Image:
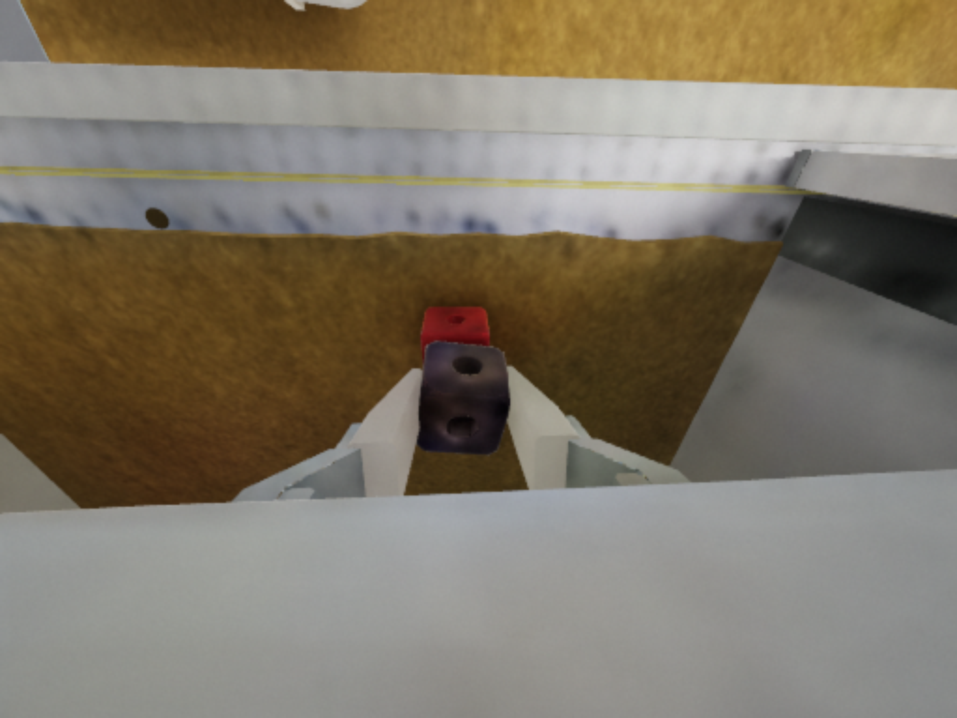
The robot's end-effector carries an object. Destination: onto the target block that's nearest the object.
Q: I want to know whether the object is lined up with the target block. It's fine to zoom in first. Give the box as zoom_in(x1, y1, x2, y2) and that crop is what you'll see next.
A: zoom_in(370, 320, 560, 510)
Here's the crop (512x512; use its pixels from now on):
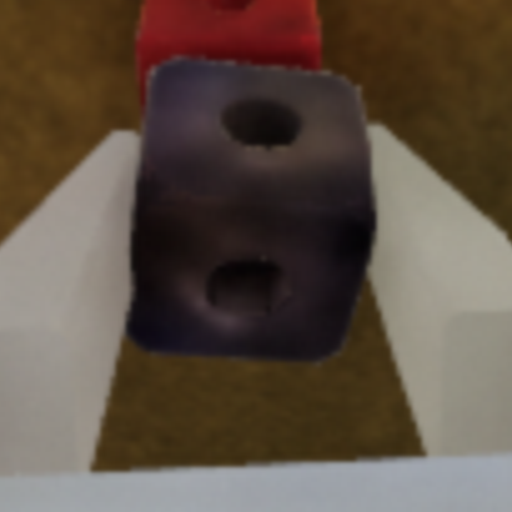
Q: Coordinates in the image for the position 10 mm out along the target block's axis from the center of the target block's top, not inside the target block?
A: (230, 153)
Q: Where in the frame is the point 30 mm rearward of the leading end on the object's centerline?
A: (247, 267)
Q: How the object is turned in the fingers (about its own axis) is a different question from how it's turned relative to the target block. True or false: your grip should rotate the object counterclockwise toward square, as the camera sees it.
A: True
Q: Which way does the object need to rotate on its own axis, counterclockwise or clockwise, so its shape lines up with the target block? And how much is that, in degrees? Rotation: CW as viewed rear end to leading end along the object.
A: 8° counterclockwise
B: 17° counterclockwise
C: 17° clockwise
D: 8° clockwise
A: A
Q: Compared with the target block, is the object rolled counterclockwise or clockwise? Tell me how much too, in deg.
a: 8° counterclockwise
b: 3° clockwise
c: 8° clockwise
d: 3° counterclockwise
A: c
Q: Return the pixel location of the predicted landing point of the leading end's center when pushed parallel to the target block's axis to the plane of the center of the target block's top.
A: (243, 104)
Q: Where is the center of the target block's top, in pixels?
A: (230, 121)
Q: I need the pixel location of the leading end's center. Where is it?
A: (243, 141)
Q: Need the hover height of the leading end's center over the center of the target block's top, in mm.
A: 11.7 mm
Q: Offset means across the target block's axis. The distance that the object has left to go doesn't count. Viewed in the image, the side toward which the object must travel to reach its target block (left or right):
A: Left
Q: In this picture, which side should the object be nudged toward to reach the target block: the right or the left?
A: It should be nudged toward the left.
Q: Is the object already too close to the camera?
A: Yes
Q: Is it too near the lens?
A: Yes
